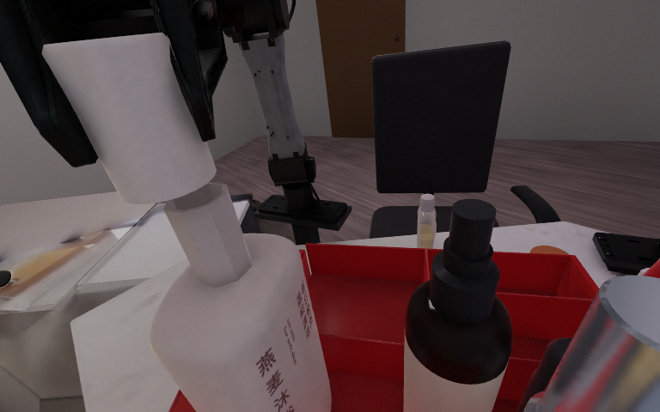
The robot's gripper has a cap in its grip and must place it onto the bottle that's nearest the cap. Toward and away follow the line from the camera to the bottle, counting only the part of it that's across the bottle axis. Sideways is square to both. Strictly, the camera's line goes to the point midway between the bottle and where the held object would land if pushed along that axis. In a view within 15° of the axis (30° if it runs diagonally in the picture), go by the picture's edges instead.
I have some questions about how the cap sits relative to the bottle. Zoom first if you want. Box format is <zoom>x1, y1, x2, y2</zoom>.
<zoom>50, 0, 350, 300</zoom>
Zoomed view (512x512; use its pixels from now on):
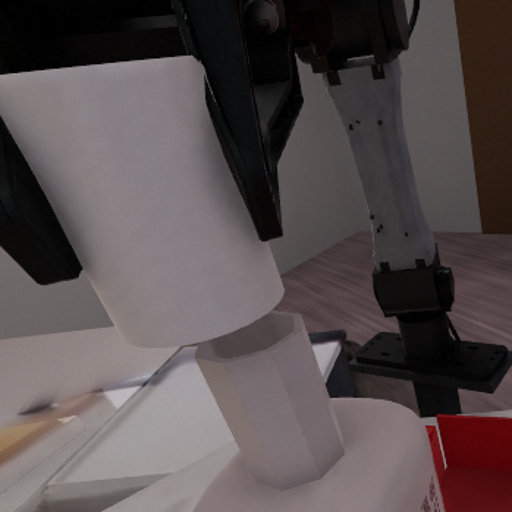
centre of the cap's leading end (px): (206,307)
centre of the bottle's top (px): (250,334)
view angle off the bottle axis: 67°
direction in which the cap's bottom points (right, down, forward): [0.09, 0.84, 0.54]
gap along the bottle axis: 9.7 mm
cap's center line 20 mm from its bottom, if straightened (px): (152,188)
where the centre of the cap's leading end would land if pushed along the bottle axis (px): (227,355)

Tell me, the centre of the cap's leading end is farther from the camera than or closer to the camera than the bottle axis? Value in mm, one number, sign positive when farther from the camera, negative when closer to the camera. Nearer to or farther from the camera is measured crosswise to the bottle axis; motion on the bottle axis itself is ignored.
-5.6

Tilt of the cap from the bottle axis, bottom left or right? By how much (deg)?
0°

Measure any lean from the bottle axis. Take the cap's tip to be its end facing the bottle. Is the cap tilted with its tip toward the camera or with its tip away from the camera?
It's tilted 3° with its tip away from the camera.

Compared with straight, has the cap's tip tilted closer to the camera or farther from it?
Farther from the camera.

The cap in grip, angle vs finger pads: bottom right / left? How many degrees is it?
0°
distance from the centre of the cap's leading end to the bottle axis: 7.5 mm
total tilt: 3°
